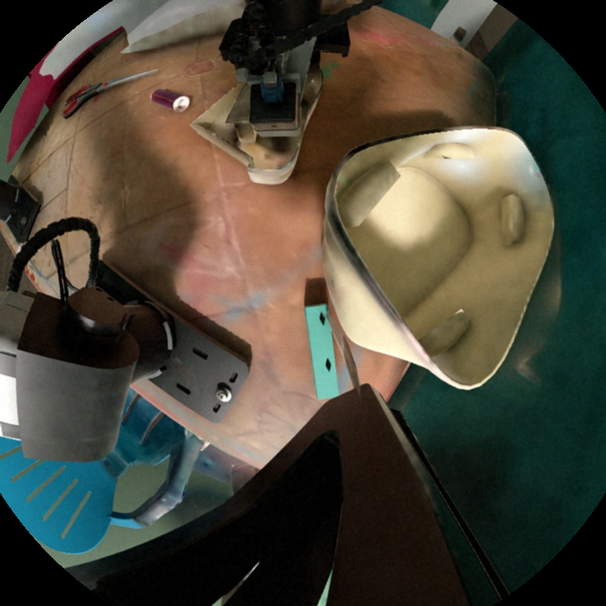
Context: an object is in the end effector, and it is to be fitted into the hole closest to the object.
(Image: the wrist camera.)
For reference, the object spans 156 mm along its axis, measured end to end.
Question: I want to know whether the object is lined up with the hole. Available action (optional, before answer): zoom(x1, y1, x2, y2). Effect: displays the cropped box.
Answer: zoom(280, 260, 380, 360)
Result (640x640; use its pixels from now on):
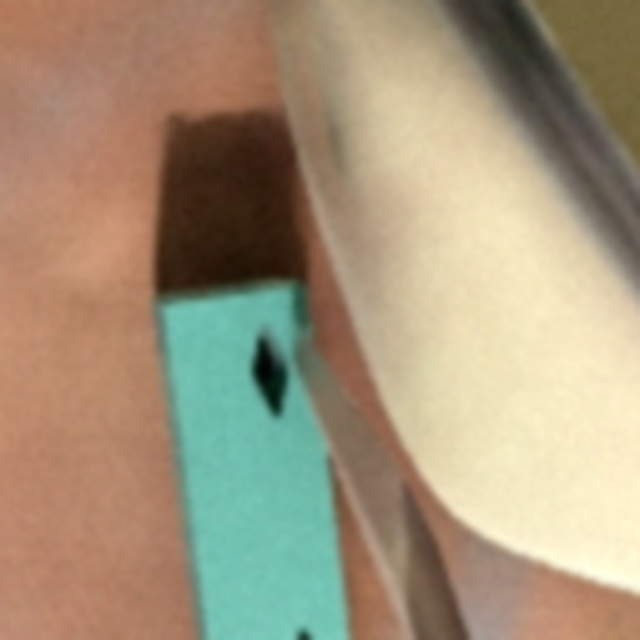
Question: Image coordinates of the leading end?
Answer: (301, 355)
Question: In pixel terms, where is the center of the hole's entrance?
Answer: (270, 371)
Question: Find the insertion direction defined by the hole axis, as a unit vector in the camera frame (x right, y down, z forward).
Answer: [-0.04, -0.01, 1.00]
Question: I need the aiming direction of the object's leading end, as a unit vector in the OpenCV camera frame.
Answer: [0.04, -0.09, 0.99]
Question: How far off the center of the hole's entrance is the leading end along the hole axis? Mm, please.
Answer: Unclear when looking along the axis: probably 0 to 19 mm. A look from the side would settle it.
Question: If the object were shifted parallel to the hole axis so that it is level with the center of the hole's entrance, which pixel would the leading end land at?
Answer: (299, 354)
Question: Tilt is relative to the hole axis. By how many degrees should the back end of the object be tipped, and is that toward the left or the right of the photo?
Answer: 5°, toward the right.
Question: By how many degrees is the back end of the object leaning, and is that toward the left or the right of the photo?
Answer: 5°, toward the left.
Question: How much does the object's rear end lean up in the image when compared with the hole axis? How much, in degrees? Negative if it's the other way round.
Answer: -4
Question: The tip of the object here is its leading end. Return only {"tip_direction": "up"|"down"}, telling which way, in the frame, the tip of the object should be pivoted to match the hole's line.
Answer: {"tip_direction": "down"}
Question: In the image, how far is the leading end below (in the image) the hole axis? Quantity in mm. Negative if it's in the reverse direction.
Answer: -1.9
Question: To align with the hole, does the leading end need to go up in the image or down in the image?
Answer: down
